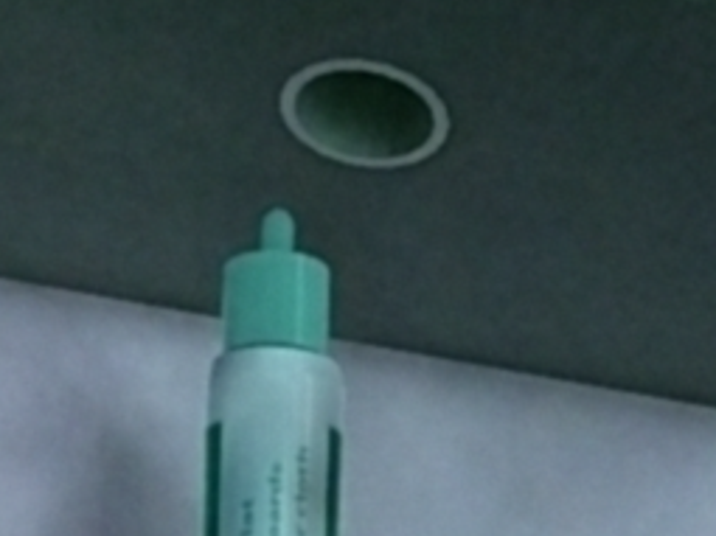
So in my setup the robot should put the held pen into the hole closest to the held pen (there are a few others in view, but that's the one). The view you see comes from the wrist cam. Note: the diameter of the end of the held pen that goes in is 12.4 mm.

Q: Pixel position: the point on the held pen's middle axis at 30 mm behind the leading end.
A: (270, 463)
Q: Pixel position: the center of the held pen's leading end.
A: (278, 210)
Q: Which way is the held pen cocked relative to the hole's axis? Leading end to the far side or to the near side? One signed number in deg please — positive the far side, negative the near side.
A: -5
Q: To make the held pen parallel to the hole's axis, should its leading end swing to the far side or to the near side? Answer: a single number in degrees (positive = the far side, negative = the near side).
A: 5
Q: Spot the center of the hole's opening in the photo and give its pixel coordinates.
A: (363, 116)
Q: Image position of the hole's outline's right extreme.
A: (433, 131)
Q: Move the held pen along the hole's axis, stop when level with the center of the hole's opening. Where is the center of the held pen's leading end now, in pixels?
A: (297, 105)
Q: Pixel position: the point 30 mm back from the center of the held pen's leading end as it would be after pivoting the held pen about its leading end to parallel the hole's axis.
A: (235, 452)
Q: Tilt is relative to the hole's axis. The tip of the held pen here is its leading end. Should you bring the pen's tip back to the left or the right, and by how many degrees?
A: The right, 8°
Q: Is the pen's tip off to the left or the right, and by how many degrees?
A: The left, 8°
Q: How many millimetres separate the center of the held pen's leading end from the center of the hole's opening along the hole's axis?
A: 13 mm
